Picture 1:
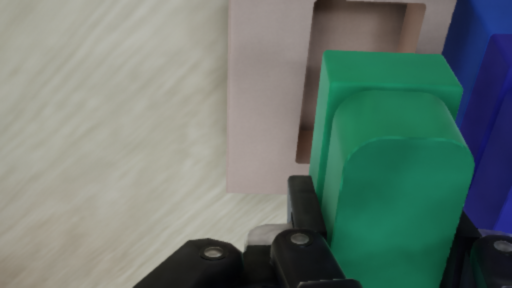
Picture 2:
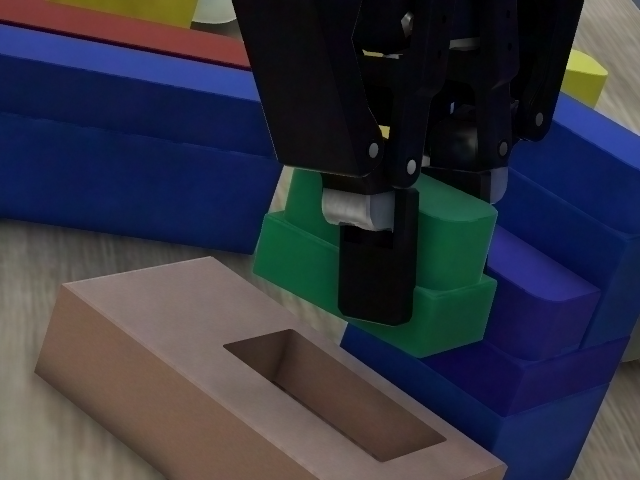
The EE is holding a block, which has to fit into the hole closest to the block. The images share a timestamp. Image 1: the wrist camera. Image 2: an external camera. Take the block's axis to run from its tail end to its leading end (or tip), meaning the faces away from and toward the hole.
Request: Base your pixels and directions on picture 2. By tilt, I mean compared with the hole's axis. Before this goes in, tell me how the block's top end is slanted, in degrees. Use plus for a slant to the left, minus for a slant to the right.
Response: +7°

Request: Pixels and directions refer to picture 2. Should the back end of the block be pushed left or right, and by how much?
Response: Right, 7°

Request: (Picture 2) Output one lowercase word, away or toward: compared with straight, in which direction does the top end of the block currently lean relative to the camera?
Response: away

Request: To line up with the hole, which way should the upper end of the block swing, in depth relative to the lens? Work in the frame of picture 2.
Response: Toward the lens

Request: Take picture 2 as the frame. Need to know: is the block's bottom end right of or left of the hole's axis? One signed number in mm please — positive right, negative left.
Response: 0

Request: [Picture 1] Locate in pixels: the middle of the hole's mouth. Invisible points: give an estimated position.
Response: [354, 91]

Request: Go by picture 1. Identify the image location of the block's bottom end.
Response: [366, 152]

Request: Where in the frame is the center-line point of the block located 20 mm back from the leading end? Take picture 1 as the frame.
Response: [377, 195]

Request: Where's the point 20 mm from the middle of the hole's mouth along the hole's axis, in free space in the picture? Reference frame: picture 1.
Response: [363, 131]

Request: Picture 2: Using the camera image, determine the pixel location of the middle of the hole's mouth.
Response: [334, 392]

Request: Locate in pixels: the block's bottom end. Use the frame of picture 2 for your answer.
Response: [366, 305]

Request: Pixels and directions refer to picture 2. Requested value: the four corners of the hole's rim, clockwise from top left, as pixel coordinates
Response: [220, 345], [291, 328], [449, 440], [380, 463]

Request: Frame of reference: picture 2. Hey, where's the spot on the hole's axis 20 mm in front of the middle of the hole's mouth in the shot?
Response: [356, 334]

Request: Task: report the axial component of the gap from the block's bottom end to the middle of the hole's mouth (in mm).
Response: 30

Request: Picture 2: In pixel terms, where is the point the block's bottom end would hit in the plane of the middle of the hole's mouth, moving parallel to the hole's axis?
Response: [333, 392]

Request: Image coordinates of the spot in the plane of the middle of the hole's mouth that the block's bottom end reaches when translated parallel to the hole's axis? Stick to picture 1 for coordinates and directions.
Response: [352, 91]

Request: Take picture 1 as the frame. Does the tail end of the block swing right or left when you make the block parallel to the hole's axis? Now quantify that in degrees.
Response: 1° left

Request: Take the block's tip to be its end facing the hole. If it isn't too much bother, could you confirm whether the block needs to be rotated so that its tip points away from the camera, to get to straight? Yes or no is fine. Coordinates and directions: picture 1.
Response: No

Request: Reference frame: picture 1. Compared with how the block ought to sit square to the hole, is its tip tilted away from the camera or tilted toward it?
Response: Away from the camera
